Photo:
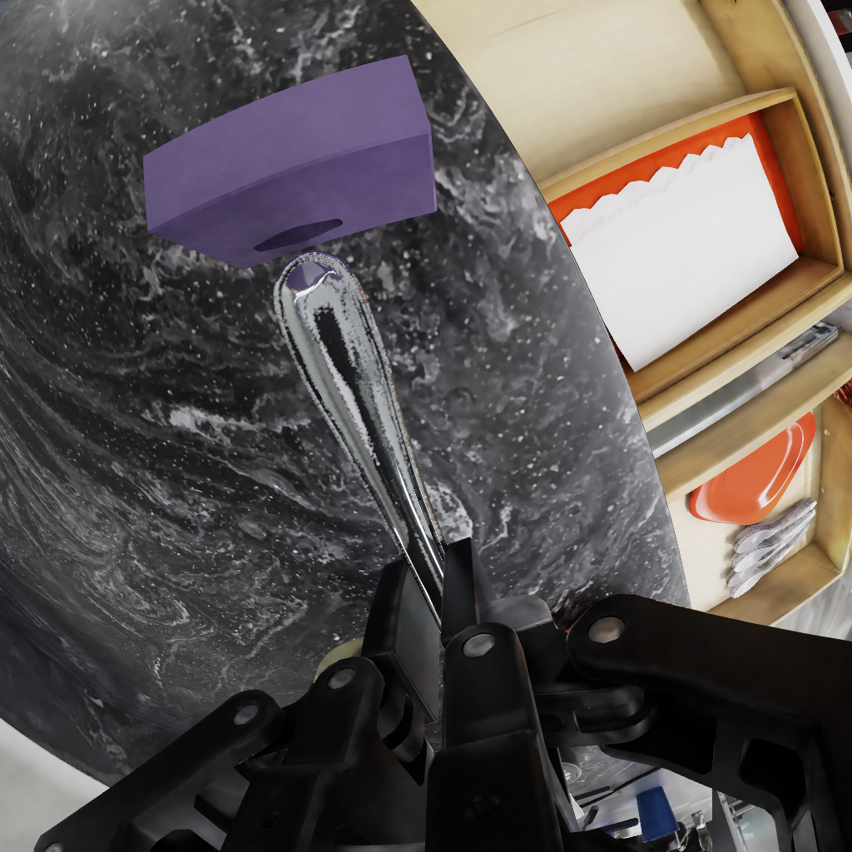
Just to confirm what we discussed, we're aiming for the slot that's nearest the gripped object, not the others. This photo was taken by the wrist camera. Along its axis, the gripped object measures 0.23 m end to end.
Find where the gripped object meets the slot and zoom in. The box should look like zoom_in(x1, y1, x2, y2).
zoom_in(50, 80, 500, 530)
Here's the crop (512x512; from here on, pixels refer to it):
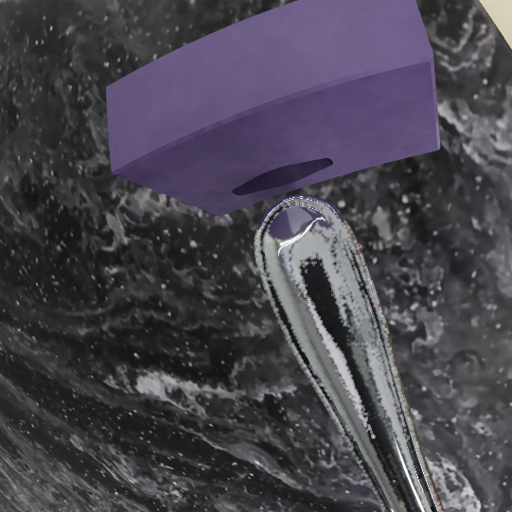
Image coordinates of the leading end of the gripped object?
(284, 198)
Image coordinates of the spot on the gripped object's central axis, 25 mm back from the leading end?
(330, 315)
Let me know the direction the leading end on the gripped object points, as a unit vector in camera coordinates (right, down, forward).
[-0.38, -0.91, -0.16]
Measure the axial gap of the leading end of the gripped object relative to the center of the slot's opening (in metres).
0.0069
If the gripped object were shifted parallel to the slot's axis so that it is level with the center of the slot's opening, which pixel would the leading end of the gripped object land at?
(277, 167)
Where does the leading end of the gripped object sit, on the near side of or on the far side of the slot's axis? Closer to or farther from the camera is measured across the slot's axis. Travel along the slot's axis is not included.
Near side
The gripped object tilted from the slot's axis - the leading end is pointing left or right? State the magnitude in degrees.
9° left
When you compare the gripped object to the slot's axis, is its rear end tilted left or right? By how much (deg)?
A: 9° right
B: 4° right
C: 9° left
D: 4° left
A
